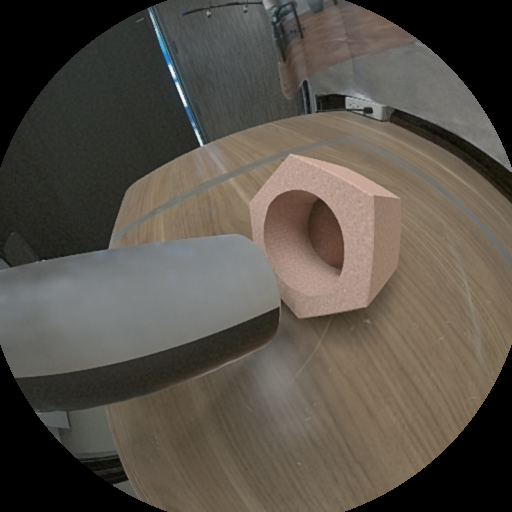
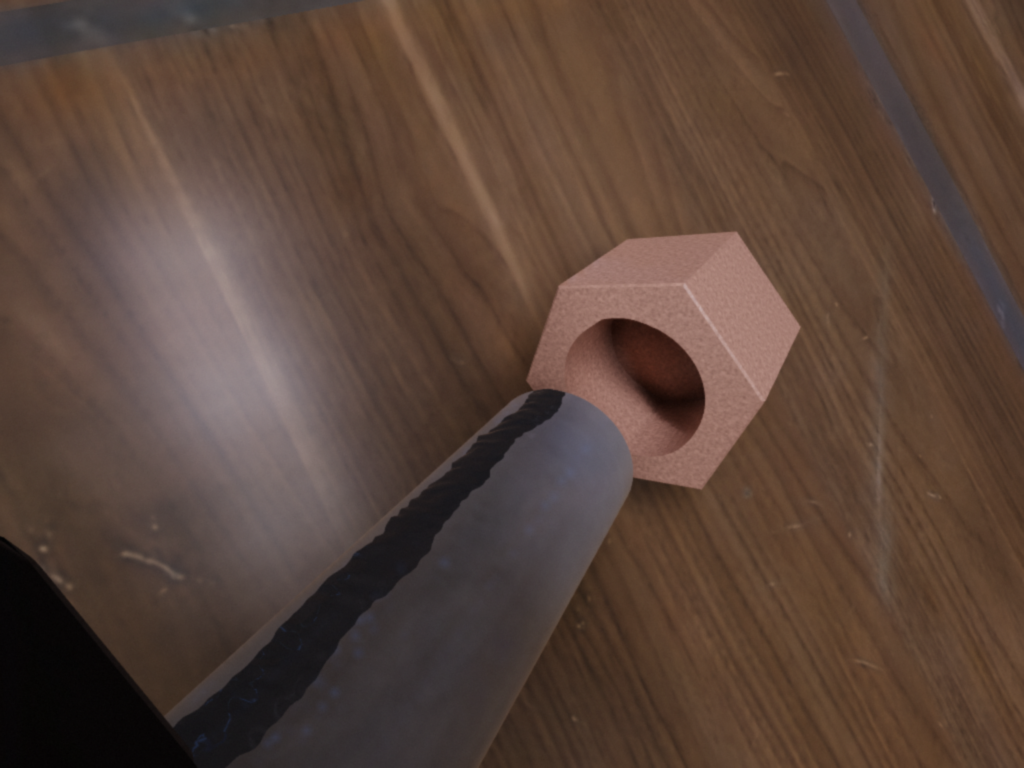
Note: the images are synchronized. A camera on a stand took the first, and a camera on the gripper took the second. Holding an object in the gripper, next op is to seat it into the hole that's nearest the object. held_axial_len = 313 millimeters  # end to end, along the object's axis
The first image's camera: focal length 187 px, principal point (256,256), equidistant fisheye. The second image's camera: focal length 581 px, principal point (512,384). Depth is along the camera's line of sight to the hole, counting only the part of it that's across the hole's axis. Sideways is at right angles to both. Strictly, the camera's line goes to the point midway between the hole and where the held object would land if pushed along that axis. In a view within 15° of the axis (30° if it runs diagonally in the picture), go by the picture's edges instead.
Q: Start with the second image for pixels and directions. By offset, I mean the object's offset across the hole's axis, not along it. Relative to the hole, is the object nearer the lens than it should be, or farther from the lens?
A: Farther
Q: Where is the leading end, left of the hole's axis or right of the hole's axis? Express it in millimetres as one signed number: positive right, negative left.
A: -2.1
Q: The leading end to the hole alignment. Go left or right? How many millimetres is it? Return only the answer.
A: Right, 2.1 mm
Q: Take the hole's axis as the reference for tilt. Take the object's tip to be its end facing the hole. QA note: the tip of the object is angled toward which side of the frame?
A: Left
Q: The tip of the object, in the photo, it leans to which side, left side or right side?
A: left
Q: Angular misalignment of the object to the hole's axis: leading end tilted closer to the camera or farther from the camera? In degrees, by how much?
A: Farther, 6.5°
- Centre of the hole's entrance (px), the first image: (297,243)
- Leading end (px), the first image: (242,291)
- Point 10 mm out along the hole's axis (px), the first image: (281,248)
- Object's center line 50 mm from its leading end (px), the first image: (112,325)
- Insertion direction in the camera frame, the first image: [0.80, -0.23, 0.55]
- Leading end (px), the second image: (561,457)
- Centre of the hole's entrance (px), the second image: (630,390)
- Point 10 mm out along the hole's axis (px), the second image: (617,404)
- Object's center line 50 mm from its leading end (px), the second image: (477,564)
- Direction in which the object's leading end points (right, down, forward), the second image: [0.46, -0.39, 0.80]
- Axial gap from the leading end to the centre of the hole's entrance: 27.8 mm
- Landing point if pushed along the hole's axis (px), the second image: (600,413)
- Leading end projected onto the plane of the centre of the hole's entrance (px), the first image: (290,272)
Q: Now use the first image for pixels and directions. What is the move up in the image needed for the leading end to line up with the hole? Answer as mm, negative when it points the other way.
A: 11.2
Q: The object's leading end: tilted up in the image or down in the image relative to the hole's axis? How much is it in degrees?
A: Down, 4.1°
